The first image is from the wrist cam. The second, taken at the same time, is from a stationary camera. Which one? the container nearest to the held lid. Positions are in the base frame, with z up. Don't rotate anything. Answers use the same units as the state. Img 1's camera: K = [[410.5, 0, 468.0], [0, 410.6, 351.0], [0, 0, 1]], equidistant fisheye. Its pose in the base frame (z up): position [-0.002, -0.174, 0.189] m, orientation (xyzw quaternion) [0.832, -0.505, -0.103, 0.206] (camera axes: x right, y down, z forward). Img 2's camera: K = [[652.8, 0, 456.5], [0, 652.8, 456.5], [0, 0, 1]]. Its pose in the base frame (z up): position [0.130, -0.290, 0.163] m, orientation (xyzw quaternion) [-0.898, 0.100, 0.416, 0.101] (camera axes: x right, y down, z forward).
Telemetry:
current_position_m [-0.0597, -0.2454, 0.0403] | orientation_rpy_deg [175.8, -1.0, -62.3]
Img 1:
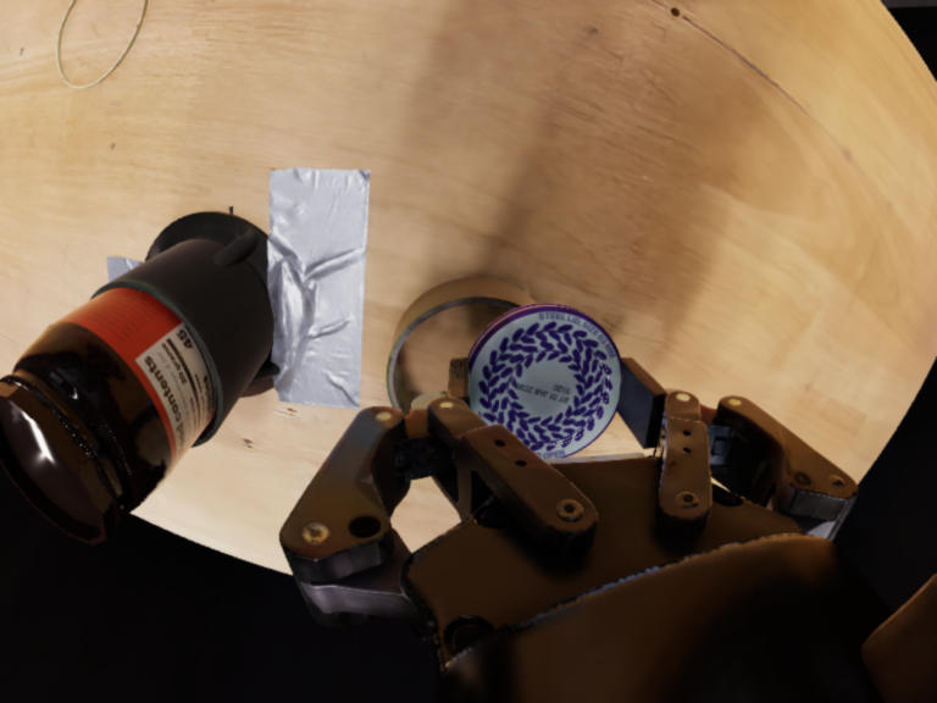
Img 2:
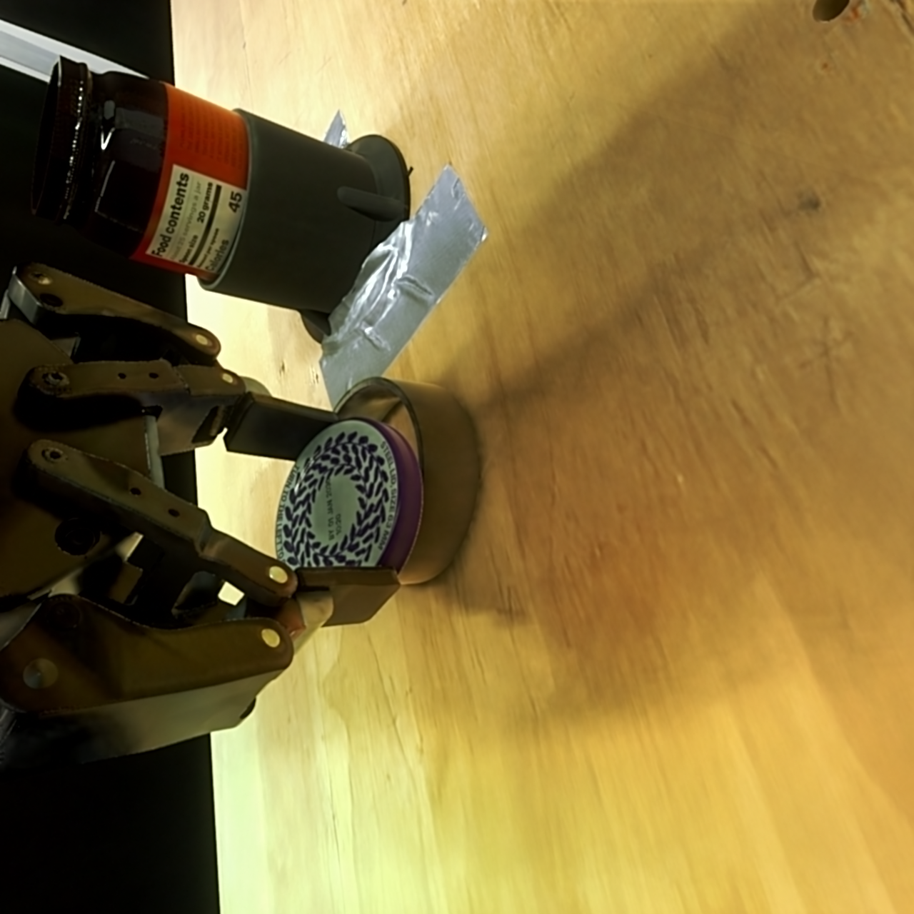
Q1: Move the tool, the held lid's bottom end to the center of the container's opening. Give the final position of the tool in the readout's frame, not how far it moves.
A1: [-0.0816, -0.2272, 0.0220]
